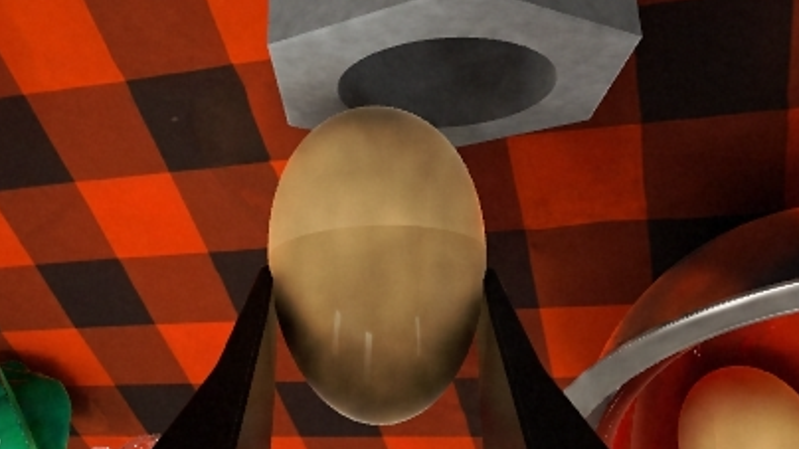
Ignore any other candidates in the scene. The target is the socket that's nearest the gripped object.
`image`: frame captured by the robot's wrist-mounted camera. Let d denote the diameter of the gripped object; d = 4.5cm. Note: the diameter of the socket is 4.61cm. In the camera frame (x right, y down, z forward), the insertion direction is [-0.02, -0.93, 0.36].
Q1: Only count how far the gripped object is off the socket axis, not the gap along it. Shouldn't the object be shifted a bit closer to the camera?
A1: Yes
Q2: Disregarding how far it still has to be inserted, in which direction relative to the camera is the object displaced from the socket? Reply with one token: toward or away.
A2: away
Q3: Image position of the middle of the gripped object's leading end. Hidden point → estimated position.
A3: (372, 112)
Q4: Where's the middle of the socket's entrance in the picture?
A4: (446, 87)
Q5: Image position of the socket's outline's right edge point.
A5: (556, 83)
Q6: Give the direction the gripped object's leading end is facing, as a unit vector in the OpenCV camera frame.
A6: [-0.03, -0.94, 0.35]
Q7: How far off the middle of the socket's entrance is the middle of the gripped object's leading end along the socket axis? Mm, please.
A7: 2 mm
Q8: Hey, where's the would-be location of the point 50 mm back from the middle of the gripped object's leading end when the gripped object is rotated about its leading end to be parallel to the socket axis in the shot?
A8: (377, 344)
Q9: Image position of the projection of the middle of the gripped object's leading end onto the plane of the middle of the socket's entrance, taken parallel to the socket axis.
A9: (372, 105)
